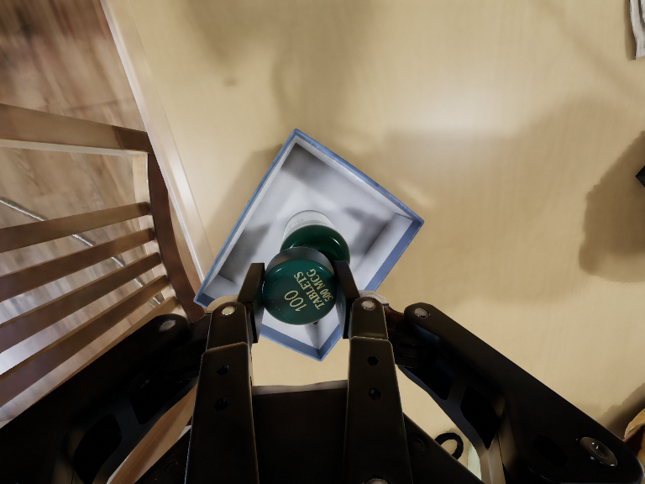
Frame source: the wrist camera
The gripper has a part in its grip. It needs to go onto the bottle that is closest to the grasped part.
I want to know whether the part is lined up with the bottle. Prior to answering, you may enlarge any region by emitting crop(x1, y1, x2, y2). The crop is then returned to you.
crop(210, 200, 380, 370)
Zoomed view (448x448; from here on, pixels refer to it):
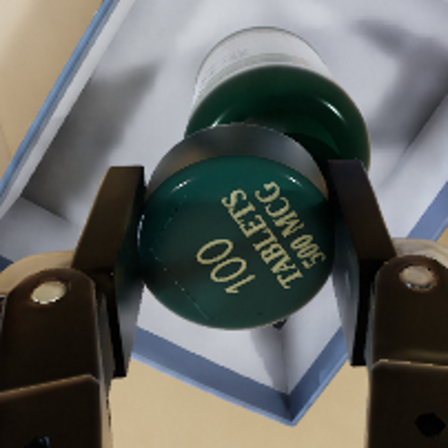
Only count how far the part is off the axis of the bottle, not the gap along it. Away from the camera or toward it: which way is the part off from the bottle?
toward
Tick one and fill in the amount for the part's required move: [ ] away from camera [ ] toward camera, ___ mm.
Away from camera, 1.7 mm
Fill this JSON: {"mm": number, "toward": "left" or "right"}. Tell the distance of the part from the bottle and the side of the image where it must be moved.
{"mm": 10.9, "toward": "right"}
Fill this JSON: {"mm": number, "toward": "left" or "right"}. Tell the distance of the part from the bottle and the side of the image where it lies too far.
{"mm": 10.9, "toward": "left"}
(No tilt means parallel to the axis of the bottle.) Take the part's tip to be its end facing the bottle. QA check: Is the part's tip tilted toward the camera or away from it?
The tip is tilted 6.5° toward the camera.
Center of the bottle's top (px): (286, 197)
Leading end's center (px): (237, 205)
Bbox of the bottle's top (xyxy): [217, 132, 353, 259]
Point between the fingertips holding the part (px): (237, 202)
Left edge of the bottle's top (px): (217, 207)
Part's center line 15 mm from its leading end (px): (237, 244)
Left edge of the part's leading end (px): (146, 216)
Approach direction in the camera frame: [-0.10, -0.26, 0.96]
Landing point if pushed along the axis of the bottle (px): (237, 197)
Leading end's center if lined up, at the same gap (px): (288, 206)
